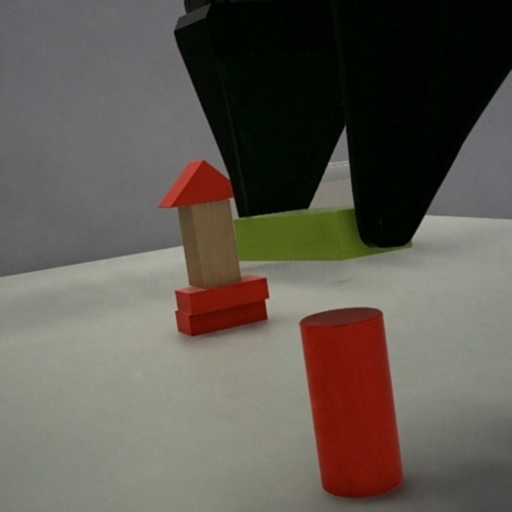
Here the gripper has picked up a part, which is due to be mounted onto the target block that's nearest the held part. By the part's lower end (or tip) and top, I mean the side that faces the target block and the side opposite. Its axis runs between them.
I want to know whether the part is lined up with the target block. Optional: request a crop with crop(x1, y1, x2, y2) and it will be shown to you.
crop(170, 170, 440, 440)
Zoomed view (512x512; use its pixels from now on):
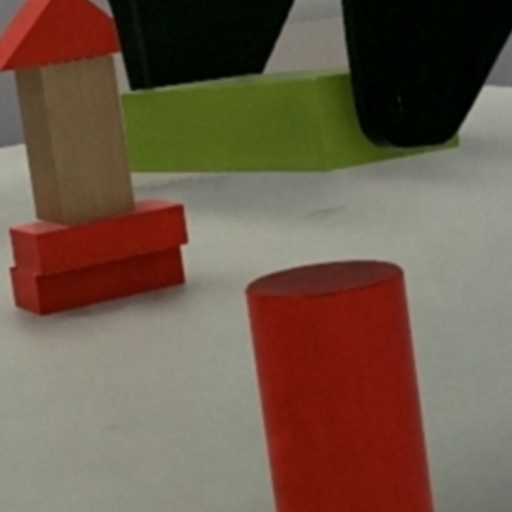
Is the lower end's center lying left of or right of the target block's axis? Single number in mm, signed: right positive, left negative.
-3
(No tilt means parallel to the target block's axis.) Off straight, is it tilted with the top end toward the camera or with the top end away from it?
Top away
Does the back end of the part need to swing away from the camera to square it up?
No
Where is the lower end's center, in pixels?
(285, 160)
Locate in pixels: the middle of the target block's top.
(323, 277)
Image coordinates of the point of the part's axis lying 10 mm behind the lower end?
(278, 96)
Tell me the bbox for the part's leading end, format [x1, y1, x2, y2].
[128, 147, 461, 173]
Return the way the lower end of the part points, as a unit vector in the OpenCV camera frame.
[0.12, 0.99, 0.07]
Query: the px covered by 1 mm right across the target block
6.5
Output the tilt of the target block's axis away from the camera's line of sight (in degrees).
79 degrees
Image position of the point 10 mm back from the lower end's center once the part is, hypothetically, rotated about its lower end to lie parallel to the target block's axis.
(277, 96)
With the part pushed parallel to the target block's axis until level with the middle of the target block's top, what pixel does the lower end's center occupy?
(301, 278)
